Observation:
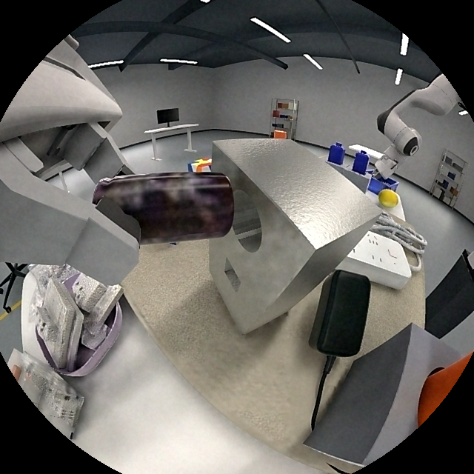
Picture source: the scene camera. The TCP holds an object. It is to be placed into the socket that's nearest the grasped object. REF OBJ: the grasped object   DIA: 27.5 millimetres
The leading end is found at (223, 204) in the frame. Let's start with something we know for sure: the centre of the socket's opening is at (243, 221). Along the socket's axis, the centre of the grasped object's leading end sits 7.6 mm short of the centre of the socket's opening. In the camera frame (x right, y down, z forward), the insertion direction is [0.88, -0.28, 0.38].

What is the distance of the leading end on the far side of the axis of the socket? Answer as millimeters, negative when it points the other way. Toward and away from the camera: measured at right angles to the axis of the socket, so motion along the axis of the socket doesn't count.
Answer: -0.7
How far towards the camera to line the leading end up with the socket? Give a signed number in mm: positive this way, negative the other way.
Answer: -0.7
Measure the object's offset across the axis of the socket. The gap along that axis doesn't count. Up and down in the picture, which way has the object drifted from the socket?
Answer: Up
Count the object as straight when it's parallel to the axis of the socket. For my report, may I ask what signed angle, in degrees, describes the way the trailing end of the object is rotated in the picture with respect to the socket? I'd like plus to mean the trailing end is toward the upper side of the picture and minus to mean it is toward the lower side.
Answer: +11°
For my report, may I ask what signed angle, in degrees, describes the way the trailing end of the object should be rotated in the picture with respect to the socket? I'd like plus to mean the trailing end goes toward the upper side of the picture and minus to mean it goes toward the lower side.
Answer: -11°
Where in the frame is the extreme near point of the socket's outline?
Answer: (260, 219)
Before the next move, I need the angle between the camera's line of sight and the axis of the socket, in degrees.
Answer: 65
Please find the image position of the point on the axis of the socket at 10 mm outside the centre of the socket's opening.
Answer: (222, 227)
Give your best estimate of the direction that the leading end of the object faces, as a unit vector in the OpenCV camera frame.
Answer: [0.92, -0.09, 0.39]
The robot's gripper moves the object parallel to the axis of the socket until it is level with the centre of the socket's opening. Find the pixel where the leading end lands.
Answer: (238, 201)
